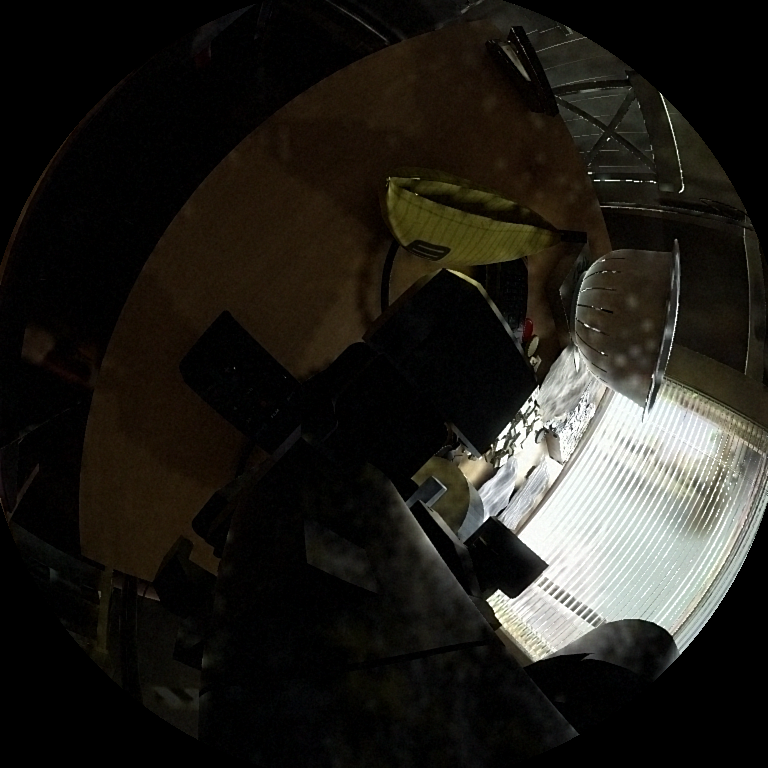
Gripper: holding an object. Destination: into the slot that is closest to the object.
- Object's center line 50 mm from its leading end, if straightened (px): [359, 476]
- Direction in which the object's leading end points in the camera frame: [0.62, 0.66, 0.43]
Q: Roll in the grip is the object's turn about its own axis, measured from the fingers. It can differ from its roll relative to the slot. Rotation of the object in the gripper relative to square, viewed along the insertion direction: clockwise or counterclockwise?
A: Counterclockwise
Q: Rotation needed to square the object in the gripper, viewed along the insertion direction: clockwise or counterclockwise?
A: Clockwise
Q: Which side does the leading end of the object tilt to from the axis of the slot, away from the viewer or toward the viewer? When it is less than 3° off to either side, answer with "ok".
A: Toward
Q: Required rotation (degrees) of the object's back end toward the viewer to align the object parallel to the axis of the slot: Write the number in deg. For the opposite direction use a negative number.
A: +10
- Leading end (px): [396, 502]
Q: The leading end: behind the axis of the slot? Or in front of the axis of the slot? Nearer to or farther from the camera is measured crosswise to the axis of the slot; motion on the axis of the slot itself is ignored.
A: Behind
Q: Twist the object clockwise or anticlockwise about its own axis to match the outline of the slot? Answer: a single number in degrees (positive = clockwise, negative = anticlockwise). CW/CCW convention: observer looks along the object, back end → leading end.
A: +5
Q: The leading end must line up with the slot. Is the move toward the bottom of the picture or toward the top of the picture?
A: Up
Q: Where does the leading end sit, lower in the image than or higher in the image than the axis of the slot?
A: Lower
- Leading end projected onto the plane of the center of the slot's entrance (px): [398, 503]
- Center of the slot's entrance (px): [417, 502]
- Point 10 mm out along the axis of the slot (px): [411, 498]
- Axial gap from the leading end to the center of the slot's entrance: 3.7 mm
